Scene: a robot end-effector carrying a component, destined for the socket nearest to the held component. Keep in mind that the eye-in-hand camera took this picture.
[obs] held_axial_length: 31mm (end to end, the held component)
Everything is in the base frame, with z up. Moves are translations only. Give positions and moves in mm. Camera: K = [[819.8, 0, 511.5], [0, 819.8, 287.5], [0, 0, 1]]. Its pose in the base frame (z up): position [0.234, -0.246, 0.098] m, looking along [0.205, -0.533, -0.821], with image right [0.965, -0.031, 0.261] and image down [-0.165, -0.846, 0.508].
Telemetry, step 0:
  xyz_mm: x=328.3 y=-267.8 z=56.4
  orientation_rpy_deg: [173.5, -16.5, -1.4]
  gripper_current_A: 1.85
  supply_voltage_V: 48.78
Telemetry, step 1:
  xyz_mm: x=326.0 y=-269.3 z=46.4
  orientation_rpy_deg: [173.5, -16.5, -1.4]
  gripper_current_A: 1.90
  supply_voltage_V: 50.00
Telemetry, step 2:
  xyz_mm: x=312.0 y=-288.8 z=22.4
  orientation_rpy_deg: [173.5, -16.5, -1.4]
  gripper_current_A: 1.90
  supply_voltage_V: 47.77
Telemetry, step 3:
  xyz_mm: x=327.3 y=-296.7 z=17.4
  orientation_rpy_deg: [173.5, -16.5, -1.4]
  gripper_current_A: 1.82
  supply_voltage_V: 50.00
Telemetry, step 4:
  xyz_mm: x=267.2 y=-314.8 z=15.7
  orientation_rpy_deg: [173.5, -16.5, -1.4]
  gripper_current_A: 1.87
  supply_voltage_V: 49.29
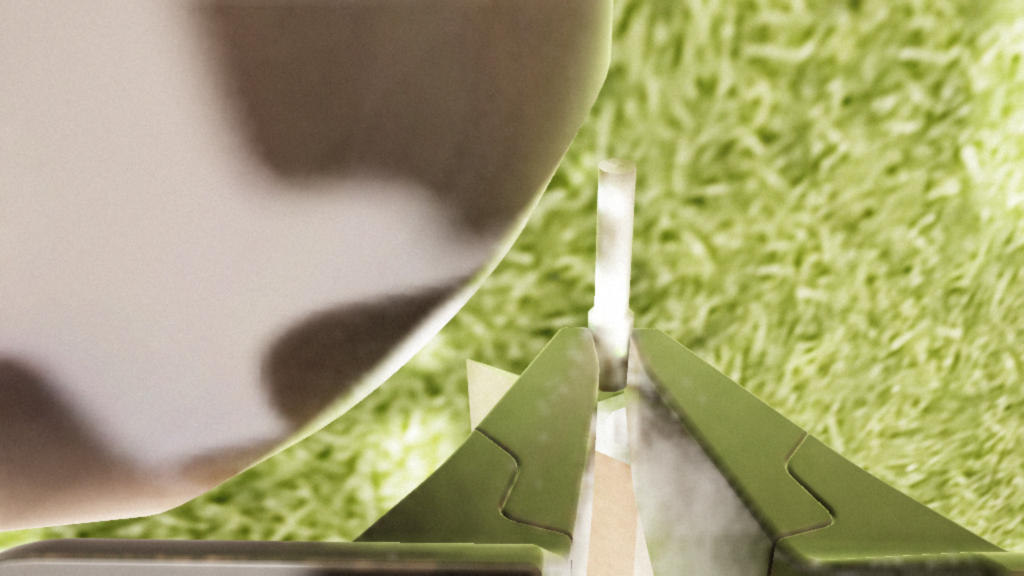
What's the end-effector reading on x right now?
267.2 mm

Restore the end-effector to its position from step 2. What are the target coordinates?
x=312.0 y=-288.8 z=22.4

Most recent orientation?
[173.5, -16.5, -1.4]

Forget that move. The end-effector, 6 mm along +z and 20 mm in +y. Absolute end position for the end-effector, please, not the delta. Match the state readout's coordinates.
x=267.2 y=-294.8 z=21.7

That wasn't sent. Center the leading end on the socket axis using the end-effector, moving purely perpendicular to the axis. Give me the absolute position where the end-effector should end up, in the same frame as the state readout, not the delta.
x=269.7 y=-314.8 z=20.5
